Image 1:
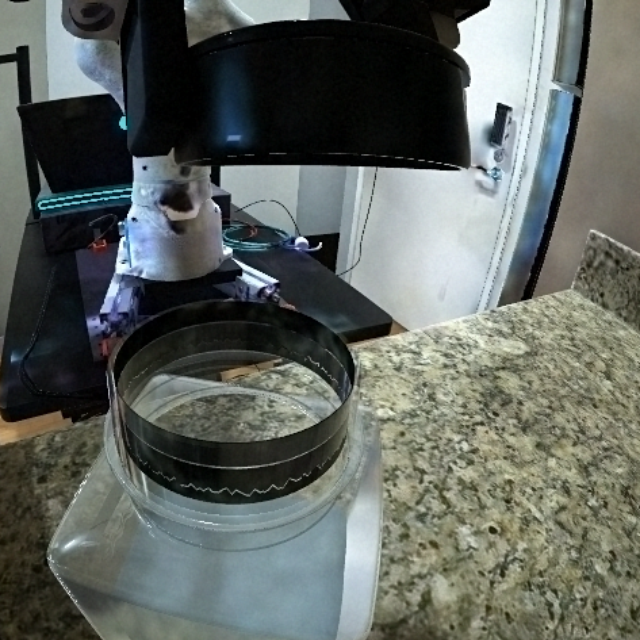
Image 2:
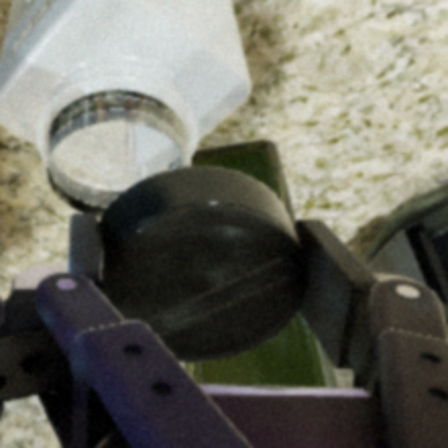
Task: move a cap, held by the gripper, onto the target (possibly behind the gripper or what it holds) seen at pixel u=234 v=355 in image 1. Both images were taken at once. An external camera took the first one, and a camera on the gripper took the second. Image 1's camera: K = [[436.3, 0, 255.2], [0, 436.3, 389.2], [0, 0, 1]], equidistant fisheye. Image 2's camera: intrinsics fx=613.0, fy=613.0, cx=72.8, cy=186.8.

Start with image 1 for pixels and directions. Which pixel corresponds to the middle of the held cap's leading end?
x=322, y=161

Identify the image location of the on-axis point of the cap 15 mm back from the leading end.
x=321, y=86

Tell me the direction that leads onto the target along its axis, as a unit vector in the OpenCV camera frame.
[-0.03, 0.78, 0.62]

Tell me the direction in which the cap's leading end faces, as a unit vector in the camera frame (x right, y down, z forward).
[0.03, 0.89, 0.46]

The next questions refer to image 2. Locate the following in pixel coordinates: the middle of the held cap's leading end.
x=190, y=245

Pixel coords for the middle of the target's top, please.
x=116, y=174

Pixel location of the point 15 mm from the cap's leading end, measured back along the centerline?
x=198, y=283

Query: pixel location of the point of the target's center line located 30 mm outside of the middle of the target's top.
x=116, y=247

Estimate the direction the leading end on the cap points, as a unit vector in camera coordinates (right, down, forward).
[0.03, -0.58, 0.81]

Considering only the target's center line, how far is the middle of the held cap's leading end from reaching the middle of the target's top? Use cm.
3.45 cm

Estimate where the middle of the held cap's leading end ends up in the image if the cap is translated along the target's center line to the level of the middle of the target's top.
x=181, y=159

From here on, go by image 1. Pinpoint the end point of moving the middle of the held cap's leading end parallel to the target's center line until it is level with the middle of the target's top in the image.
x=307, y=318

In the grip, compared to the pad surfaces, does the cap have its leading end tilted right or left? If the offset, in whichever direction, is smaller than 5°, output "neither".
neither

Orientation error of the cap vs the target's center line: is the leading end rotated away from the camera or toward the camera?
Toward

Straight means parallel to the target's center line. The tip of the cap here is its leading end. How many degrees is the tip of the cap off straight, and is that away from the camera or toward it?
11°, toward the camera

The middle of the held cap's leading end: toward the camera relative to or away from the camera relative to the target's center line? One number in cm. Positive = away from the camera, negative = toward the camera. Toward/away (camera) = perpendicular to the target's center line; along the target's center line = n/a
1.66

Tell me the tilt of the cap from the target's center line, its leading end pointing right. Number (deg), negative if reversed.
4

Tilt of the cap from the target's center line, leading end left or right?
Right

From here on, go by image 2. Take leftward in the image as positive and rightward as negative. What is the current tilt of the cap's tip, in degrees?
3°

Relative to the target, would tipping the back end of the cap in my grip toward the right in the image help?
No
